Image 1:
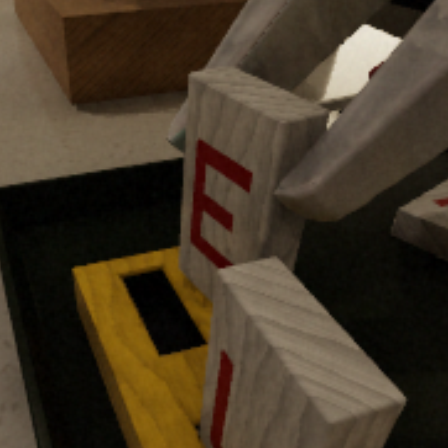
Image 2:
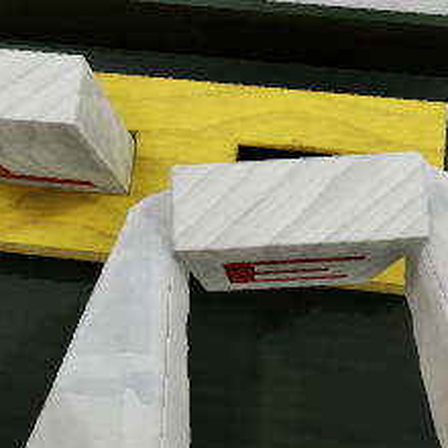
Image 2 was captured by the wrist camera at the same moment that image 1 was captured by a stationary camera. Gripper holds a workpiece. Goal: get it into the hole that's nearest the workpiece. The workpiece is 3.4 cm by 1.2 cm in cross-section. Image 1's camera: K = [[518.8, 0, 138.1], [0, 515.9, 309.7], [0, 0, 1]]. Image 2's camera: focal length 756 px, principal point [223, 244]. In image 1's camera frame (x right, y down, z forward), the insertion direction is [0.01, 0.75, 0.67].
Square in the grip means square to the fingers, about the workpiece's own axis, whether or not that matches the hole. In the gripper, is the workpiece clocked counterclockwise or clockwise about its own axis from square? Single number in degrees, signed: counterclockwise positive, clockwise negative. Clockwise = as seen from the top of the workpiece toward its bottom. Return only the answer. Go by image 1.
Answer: 0
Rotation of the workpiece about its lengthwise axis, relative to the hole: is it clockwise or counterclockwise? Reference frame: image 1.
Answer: Counterclockwise
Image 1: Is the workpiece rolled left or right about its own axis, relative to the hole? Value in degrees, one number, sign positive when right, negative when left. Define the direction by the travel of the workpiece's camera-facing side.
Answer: 9
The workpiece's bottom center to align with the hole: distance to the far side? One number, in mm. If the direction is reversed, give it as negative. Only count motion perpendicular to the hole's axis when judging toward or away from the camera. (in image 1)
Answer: -3.1
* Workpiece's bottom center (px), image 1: [226, 294]
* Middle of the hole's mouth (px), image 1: [161, 305]
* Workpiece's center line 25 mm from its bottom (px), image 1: [236, 217]
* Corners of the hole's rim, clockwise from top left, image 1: [118, 273], [163, 264], [211, 342], [159, 355]
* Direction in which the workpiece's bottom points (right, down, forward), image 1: [0.01, 0.75, 0.66]
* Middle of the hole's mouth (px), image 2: [317, 181]
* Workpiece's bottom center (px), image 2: [285, 258]
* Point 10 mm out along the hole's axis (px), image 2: [320, 169]
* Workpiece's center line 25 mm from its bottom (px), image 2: [290, 238]
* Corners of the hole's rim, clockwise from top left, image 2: [236, 141], [406, 157], [401, 223], [228, 206]
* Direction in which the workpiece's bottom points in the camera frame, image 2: [0.05, 0.15, 0.99]
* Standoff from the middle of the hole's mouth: 3.1 mm
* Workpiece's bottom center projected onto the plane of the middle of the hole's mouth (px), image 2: [285, 260]
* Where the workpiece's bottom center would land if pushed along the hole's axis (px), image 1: [225, 303]
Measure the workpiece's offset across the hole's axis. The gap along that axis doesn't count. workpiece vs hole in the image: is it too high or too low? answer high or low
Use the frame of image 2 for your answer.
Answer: low
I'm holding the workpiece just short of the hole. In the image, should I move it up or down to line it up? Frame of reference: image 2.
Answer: up
